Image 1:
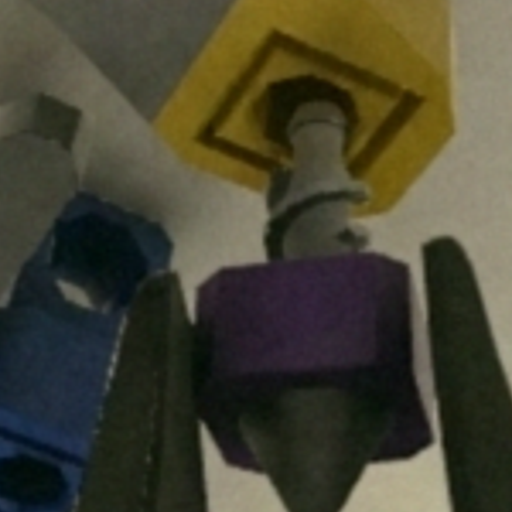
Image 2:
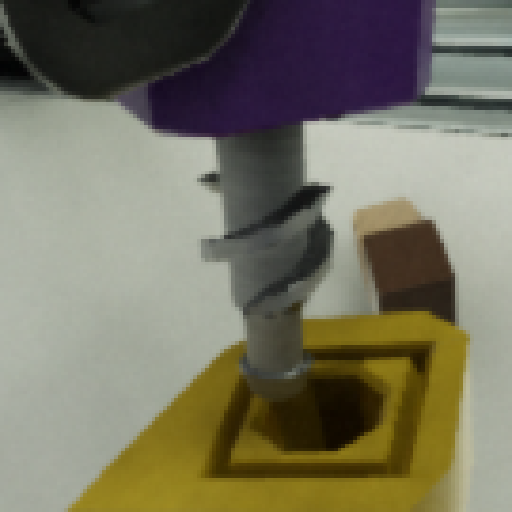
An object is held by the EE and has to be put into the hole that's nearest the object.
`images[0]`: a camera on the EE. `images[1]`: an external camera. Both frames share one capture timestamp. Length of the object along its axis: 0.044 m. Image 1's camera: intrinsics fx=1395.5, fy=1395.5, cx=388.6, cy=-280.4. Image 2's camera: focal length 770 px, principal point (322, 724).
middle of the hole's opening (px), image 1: (305, 119)
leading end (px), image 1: (318, 112)
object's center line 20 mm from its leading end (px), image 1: (316, 280)
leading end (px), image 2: (277, 389)
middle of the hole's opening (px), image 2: (321, 407)
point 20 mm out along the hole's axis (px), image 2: (274, 183)
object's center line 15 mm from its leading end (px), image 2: (265, 214)
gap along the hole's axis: 2.3 mm
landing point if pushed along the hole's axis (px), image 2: (283, 410)
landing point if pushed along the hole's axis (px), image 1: (319, 97)
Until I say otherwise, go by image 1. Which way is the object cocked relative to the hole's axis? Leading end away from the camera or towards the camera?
towards
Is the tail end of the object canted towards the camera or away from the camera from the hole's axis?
away
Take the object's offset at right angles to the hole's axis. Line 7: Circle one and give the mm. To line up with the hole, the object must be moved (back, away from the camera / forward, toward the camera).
Back, away from the camera, 3.7 mm
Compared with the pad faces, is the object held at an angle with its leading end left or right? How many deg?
3 degrees right
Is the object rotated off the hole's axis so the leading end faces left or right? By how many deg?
4 degrees left
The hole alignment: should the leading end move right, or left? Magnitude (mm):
1.4 mm left
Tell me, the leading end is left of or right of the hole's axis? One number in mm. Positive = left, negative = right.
-1.4
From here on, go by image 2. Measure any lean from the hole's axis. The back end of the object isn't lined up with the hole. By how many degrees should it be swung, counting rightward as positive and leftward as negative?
-10°
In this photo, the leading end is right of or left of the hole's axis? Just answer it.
left
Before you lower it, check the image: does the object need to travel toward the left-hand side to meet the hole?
No
